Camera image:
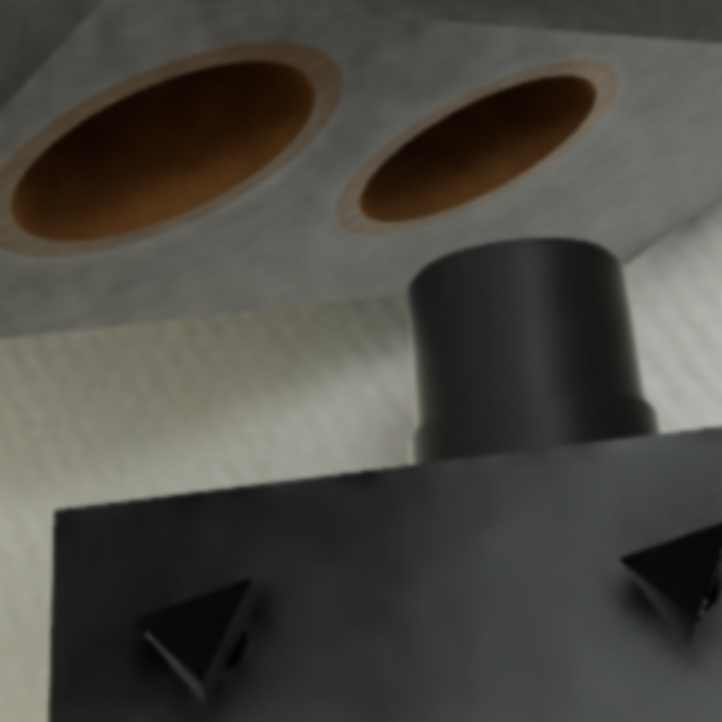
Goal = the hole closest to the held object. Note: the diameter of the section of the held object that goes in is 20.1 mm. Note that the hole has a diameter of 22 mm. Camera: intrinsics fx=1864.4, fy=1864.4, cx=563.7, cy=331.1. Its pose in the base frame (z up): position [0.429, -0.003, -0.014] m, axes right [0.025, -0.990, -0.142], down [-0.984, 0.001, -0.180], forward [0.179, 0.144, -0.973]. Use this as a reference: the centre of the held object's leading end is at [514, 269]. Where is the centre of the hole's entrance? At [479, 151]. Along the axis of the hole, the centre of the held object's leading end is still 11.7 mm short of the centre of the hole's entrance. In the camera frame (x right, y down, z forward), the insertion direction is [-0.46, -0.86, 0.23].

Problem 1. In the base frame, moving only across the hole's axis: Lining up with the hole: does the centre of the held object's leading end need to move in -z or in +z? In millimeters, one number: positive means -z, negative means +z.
+4.6
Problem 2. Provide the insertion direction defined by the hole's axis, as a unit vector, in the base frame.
[0.87, 0.48, 0.00]
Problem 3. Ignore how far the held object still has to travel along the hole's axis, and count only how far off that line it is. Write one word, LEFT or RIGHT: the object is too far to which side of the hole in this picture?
LEFT
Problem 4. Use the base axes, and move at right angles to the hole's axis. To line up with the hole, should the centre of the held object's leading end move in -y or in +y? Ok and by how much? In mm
-y, 1.6 mm
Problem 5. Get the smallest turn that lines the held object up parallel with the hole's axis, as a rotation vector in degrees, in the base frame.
[2, -3, 20]
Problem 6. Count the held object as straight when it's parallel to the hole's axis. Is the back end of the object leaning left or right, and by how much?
Left, 20°
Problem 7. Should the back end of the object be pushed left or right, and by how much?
Right, 20°
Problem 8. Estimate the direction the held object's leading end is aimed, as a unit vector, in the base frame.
[0.99, 0.15, -0.05]
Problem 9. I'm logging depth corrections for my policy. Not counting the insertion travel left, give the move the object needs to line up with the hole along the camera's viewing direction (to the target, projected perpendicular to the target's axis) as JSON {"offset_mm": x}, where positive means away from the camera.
{"offset_mm": 4.5}
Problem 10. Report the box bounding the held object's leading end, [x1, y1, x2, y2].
[405, 234, 622, 301]
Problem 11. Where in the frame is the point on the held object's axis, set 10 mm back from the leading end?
[528, 391]
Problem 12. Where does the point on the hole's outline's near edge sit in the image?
[458, 109]
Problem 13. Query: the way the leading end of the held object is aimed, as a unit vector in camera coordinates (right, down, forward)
[-0.12, -0.96, 0.25]
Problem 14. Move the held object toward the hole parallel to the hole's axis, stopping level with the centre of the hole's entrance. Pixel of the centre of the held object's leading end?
[449, 146]
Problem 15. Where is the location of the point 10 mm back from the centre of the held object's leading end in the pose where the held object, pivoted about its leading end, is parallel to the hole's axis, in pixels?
[572, 378]
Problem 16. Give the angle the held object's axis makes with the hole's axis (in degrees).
20 degrees
